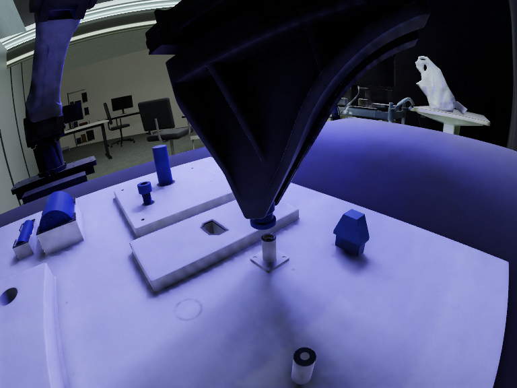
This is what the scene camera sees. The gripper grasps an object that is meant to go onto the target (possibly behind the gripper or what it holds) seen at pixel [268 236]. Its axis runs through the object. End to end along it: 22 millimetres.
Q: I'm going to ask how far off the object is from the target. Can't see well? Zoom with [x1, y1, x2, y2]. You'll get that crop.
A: [230, 160, 330, 260]
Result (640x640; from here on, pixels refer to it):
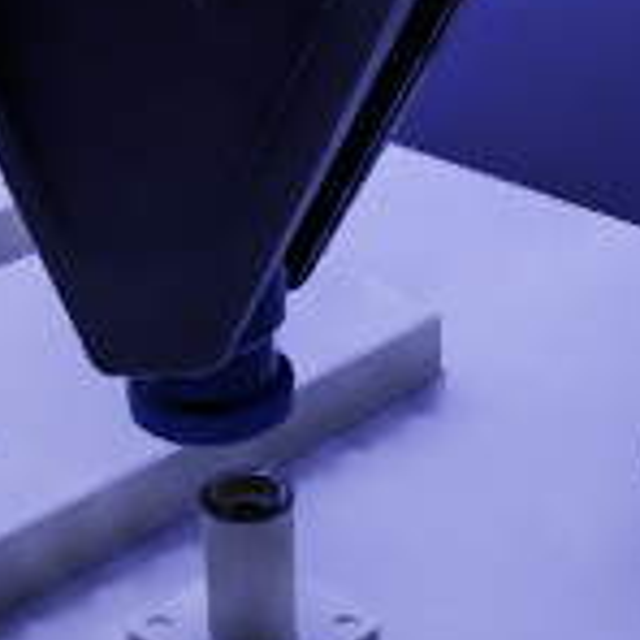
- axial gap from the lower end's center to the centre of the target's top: 7.2 mm
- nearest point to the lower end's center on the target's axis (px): (243, 422)
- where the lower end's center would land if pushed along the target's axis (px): (216, 473)
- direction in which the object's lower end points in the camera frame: [0.07, 0.91, 0.42]
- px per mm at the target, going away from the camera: 6.3

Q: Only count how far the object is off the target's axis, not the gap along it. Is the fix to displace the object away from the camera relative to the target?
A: No
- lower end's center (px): (212, 405)

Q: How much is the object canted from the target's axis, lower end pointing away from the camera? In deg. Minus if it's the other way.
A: 1

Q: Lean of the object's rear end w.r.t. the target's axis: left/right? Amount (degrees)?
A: left, 1 deg
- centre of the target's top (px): (246, 491)
